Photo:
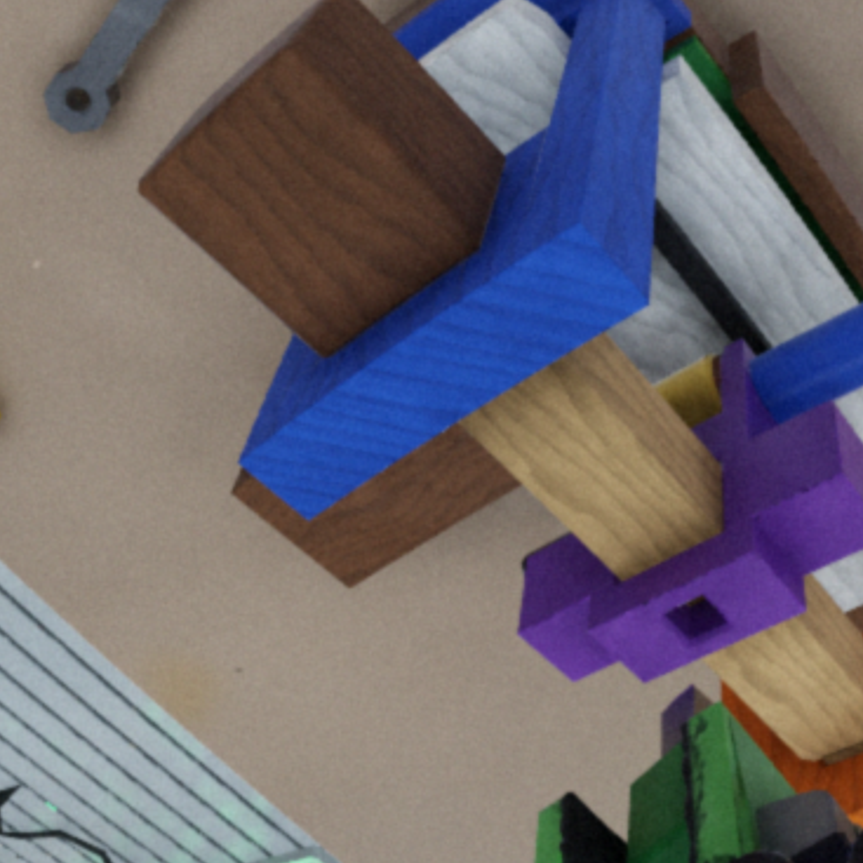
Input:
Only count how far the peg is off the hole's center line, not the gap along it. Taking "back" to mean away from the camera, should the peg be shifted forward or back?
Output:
forward
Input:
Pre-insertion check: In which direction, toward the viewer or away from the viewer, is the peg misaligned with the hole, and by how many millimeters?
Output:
Away from the viewer, 8.3 mm
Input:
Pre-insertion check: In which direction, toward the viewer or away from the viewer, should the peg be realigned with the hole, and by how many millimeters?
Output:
Toward the viewer, 8.3 mm
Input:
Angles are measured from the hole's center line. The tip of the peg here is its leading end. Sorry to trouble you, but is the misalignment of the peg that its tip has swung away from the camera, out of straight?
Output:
Yes
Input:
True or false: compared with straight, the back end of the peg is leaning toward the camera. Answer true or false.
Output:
true
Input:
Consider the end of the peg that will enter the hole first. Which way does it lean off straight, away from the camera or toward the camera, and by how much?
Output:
Away from the camera, 22°
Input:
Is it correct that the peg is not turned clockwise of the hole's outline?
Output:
Yes
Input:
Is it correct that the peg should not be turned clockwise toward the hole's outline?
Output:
No
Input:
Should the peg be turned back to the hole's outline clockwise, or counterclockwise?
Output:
clockwise
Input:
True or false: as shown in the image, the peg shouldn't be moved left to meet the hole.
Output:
True
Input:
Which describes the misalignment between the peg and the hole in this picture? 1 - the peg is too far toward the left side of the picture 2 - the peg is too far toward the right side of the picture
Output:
1
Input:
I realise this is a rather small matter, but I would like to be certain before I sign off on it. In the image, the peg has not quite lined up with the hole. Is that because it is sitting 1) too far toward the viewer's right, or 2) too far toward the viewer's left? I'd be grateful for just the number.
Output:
2
